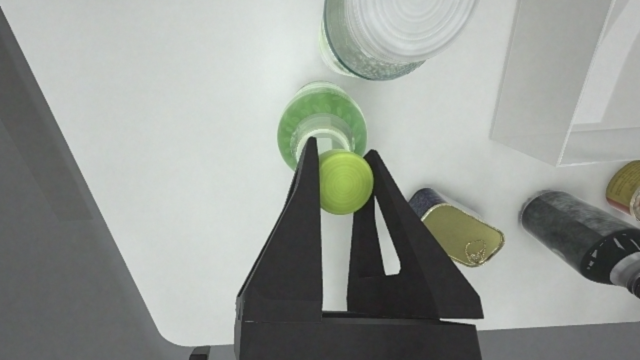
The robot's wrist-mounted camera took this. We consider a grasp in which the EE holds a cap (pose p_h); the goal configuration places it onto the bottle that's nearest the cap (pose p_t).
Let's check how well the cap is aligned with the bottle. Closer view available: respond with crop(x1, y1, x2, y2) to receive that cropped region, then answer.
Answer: crop(270, 90, 390, 210)
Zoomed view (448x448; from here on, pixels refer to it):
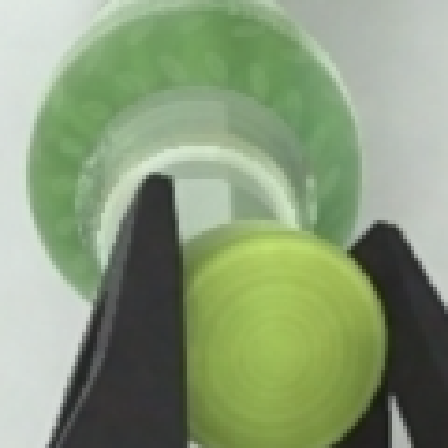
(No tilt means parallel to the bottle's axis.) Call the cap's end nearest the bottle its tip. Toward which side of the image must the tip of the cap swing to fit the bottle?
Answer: Right
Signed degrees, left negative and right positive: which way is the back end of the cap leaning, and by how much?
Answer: +13°
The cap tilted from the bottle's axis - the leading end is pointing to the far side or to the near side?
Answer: Far side
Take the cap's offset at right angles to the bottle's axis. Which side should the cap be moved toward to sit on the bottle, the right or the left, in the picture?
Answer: left
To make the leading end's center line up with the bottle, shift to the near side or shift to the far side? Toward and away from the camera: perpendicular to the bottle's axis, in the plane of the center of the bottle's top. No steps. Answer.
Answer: Near side
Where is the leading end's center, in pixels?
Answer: (249, 334)
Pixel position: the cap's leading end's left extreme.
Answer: (137, 357)
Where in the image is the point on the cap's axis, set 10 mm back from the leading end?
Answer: (272, 351)
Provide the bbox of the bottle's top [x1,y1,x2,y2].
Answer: [107, 177, 289, 352]
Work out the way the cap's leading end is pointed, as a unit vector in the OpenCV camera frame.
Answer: [-0.21, -0.21, 0.95]
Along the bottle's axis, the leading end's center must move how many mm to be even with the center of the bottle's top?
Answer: 10.2 mm
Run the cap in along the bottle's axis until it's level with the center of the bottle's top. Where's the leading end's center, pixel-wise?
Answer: (243, 304)
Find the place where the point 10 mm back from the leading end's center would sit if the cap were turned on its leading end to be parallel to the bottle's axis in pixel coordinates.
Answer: (255, 367)
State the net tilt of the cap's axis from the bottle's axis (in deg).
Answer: 16
